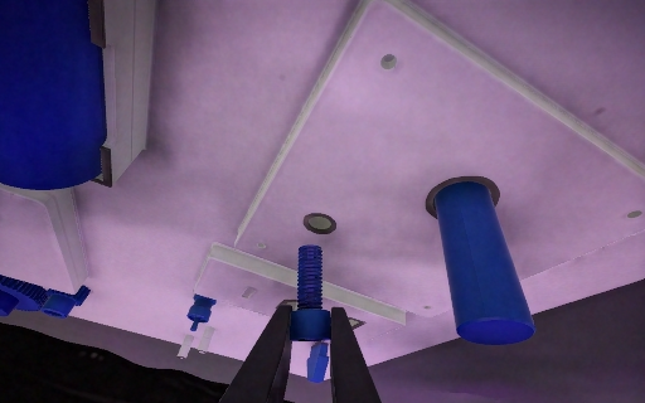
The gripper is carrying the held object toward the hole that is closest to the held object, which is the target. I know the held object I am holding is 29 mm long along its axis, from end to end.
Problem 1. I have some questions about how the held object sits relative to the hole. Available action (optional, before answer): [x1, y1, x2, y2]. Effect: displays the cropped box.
[210, 160, 420, 370]
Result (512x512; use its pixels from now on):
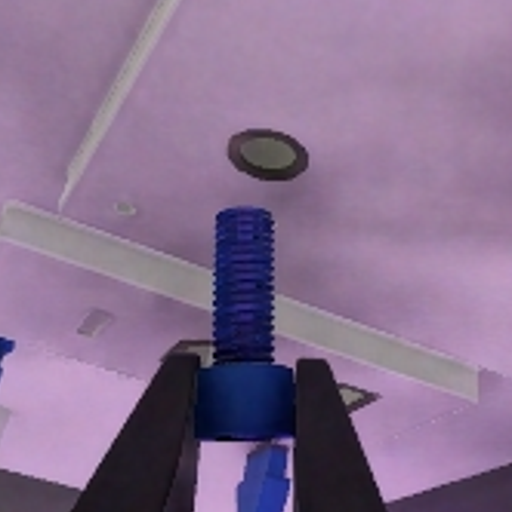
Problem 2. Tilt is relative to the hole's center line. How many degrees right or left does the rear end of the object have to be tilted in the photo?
10° left.
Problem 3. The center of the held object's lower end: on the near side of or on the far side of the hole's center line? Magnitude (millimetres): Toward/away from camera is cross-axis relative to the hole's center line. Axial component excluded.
2.4 mm to the near side
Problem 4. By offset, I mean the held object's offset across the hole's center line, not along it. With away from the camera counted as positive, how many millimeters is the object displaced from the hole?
-2.4 mm
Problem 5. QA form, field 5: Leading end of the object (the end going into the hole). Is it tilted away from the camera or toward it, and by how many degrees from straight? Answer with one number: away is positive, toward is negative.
-14°
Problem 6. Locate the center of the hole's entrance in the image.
[267, 156]
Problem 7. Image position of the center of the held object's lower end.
[244, 216]
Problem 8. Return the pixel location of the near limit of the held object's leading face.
[247, 206]
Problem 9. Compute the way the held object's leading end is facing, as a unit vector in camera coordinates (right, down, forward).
[-0.03, -0.89, 0.46]
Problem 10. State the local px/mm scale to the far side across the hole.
4.0
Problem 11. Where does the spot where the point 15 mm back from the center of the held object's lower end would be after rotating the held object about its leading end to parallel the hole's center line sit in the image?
[227, 315]
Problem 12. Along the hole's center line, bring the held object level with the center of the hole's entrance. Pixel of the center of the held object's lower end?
[257, 144]
